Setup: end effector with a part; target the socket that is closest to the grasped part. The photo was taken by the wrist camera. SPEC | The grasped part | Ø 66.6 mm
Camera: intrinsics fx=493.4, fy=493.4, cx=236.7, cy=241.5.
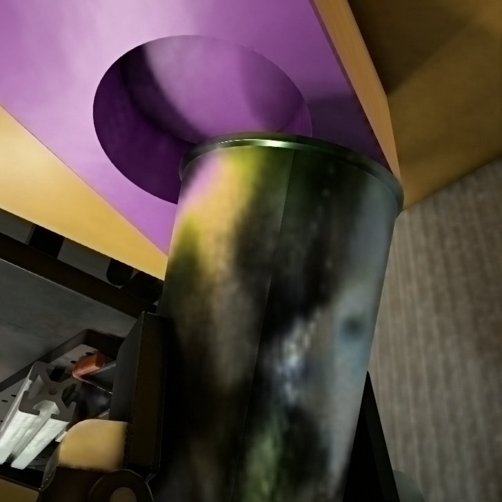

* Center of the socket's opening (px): [202, 137]
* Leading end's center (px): [288, 190]
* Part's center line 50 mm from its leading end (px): [258, 357]
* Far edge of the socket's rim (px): [201, 209]
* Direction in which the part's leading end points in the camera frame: [0.19, -0.94, 0.29]
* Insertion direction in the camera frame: [0.08, -0.79, 0.61]
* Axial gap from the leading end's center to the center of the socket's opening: 14 mm
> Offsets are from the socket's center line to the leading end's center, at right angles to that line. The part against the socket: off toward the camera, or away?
away
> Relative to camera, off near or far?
Far
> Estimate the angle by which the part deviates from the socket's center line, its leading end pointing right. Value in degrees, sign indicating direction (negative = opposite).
+6
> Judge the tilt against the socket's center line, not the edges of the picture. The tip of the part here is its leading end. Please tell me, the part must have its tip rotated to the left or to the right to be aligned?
To the left.
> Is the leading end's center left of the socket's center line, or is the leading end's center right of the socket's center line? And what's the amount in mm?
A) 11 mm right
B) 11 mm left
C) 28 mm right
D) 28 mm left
C
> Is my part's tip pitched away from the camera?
No.
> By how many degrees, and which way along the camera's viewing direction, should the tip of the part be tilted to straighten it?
21° away from the camera
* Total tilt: 22 deg
